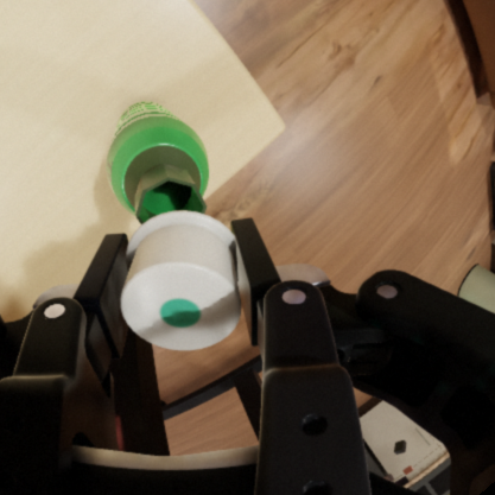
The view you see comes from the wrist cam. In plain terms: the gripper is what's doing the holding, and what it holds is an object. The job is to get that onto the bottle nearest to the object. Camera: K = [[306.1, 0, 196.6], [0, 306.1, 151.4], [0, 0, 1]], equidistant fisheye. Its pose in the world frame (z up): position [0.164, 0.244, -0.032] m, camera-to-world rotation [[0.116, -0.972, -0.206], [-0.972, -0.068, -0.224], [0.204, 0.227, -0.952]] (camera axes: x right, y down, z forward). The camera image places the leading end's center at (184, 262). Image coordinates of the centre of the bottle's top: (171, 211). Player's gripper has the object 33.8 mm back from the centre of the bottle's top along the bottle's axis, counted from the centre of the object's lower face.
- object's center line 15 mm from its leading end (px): (181, 292)
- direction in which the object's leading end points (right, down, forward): [0.01, -0.22, 0.98]
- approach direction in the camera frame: [-0.20, -0.23, 0.95]
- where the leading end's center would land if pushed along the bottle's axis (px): (170, 216)
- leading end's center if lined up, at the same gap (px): (186, 256)
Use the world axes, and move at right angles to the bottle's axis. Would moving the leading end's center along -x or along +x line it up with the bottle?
+x
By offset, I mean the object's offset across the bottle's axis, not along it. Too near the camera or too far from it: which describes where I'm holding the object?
Too far from it.
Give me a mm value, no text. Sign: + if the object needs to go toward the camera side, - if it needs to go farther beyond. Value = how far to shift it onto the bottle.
2.1
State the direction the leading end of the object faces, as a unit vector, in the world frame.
[0.01, -0.22, -0.98]
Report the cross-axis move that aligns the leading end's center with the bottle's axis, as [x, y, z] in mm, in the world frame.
[2.4, -0.4, 0.0]
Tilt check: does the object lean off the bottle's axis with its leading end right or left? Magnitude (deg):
12° right
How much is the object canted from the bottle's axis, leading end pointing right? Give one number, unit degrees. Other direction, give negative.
+12
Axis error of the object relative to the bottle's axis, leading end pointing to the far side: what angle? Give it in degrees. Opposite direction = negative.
+4
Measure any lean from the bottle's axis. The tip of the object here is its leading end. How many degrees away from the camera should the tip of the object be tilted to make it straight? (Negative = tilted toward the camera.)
-4°
